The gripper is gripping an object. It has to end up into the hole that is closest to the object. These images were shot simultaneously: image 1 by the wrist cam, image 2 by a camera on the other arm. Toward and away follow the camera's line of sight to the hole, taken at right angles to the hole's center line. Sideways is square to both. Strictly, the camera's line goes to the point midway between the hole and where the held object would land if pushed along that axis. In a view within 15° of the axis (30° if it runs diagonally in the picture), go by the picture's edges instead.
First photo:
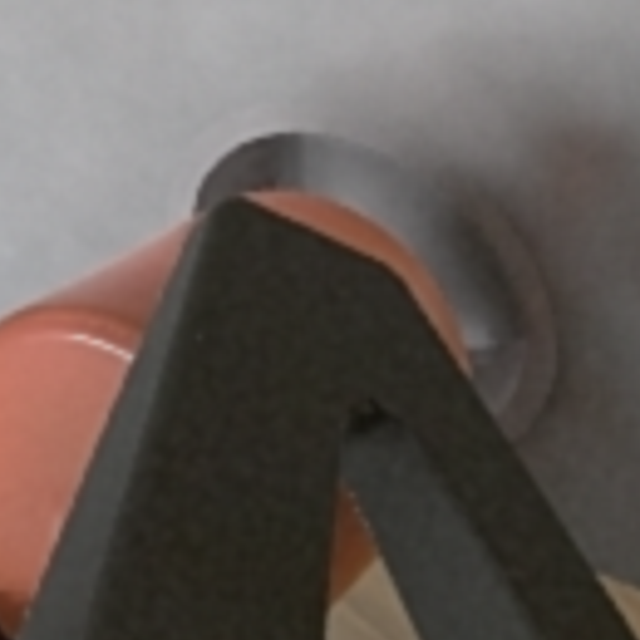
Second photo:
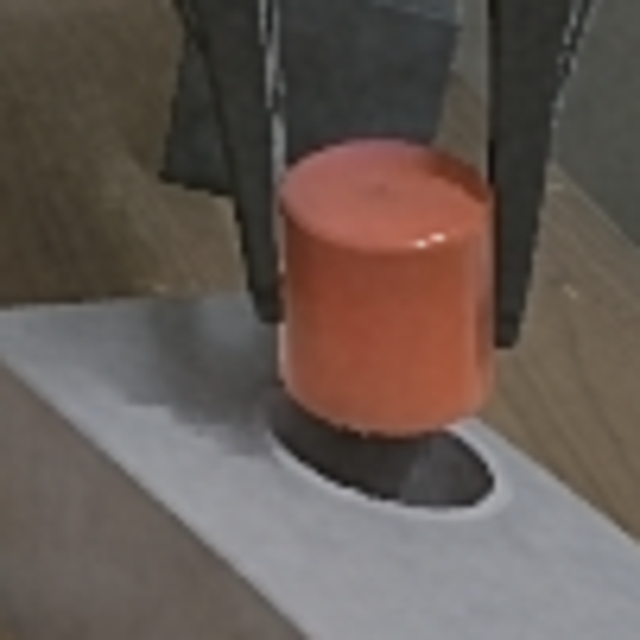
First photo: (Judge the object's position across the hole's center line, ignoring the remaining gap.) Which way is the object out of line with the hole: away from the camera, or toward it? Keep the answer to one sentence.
It is out of line toward the camera.
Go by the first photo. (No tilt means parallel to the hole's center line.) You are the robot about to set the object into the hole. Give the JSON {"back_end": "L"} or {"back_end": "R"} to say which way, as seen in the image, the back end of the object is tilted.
{"back_end": "L"}
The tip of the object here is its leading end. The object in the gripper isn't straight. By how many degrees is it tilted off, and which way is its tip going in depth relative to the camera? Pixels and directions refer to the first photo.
15°, tip away from the camera
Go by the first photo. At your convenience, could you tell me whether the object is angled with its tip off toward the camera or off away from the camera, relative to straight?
Away
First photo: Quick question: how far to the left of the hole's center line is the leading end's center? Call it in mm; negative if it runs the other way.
-0.6
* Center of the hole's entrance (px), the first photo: (349, 295)
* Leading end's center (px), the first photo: (302, 365)
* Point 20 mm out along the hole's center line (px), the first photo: (215, 460)
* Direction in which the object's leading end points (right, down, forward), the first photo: [0.44, -0.26, 0.86]
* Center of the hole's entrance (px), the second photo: (381, 448)
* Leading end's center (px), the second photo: (387, 371)
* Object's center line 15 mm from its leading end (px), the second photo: (387, 265)
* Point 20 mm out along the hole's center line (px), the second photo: (420, 302)
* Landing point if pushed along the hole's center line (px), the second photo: (368, 443)
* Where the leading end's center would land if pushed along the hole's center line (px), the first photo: (364, 288)
